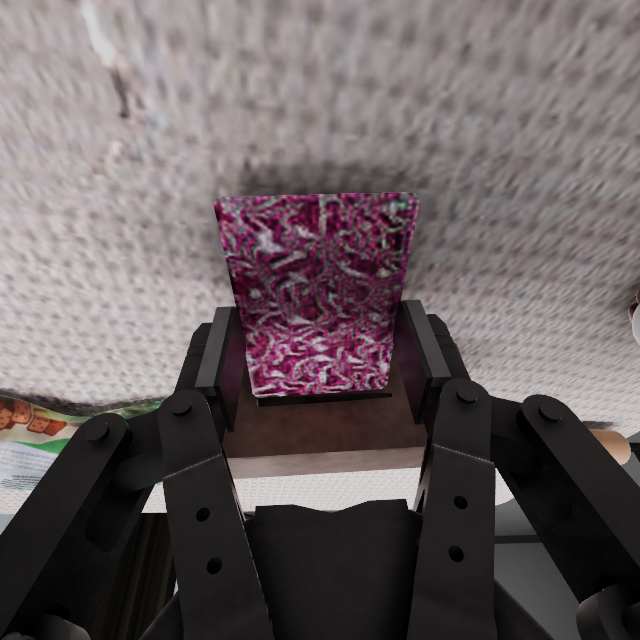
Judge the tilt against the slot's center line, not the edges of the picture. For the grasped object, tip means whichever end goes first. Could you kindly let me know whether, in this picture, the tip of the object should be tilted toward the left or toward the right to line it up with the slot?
The tip should be tilted toward the left.
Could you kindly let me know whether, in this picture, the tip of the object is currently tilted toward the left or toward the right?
The tip is tilted toward the right.
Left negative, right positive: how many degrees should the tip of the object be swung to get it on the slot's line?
-3°
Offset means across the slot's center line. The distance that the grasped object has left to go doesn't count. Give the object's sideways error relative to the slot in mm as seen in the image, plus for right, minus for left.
-2 mm
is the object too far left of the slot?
yes
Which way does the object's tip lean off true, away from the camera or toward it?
Toward
